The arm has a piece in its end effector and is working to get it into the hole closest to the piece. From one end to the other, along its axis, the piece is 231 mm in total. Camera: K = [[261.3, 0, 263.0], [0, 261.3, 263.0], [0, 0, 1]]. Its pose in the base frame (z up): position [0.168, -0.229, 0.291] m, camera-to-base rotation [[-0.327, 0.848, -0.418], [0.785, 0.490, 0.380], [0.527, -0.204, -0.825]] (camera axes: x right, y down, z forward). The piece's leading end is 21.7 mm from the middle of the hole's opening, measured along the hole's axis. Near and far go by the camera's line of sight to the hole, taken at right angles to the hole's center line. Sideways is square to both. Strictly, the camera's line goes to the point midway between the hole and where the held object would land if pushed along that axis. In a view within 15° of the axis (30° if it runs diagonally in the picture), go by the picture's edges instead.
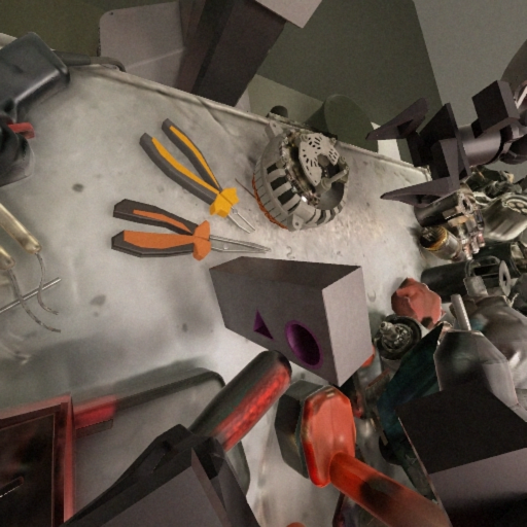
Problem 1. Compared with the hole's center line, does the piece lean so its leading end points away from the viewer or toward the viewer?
Away
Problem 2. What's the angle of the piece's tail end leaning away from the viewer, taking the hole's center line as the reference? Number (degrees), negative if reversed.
-2
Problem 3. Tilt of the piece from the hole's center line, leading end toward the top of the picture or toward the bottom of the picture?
Up
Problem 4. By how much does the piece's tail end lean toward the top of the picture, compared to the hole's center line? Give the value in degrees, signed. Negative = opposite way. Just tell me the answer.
-10
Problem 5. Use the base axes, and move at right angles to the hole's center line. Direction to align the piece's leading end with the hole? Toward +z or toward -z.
+z
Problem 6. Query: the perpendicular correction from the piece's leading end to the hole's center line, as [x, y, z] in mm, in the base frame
[-1.1, -1.2, 2.6]
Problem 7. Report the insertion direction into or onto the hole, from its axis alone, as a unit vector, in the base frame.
[-0.76, 0.65, 0.00]
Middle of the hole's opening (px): [303, 344]
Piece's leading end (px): [281, 361]
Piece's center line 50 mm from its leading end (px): [231, 417]
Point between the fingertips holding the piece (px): [183, 453]
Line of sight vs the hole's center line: 57 degrees
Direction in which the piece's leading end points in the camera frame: [0.64, -0.43, 0.64]
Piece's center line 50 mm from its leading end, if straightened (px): [221, 405]
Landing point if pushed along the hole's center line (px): [301, 346]
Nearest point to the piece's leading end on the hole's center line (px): [282, 359]
